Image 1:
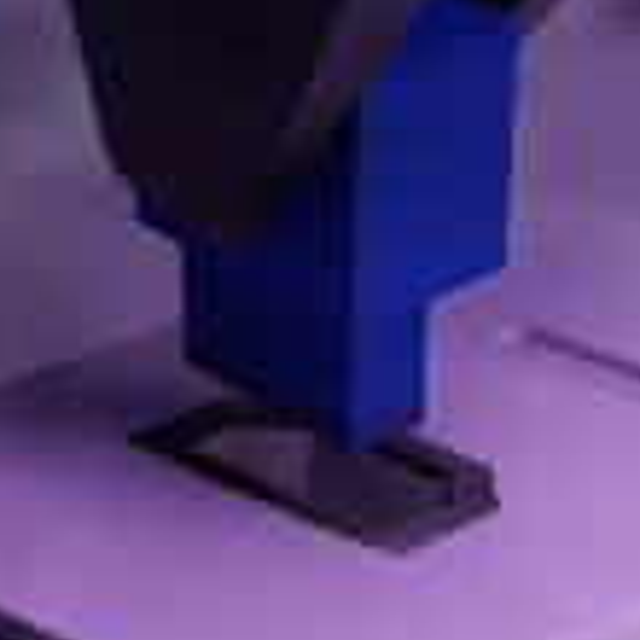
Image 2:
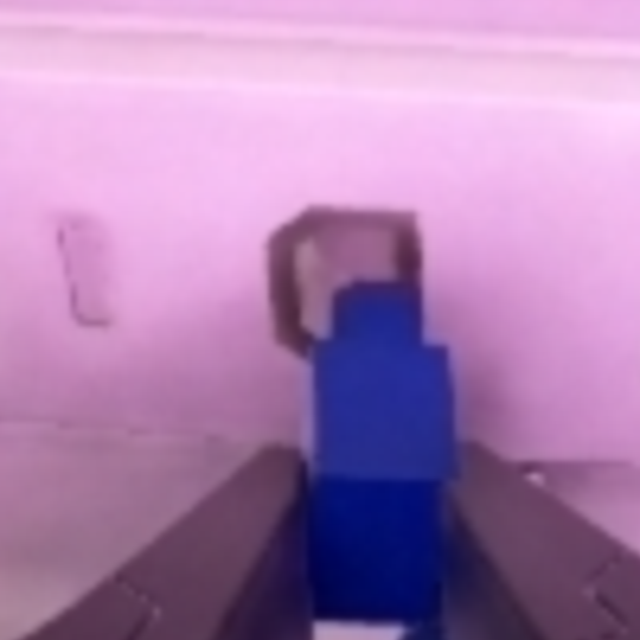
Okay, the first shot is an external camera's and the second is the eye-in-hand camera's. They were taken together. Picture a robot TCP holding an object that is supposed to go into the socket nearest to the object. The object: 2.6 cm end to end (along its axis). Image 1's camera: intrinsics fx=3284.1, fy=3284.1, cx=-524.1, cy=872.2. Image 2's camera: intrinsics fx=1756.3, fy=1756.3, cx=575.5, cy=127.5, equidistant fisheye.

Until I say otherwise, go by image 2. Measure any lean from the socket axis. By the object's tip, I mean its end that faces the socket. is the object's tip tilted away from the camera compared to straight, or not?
yes
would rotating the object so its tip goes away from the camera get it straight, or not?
no
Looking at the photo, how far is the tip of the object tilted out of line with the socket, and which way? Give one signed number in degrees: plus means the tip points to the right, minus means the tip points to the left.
-8.2°
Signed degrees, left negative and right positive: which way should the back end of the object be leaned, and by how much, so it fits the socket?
-8.2°
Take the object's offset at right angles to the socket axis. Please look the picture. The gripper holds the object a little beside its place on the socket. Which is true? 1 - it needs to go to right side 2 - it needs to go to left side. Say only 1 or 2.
2
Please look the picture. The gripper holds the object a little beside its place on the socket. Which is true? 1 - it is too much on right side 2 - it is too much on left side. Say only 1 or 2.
1
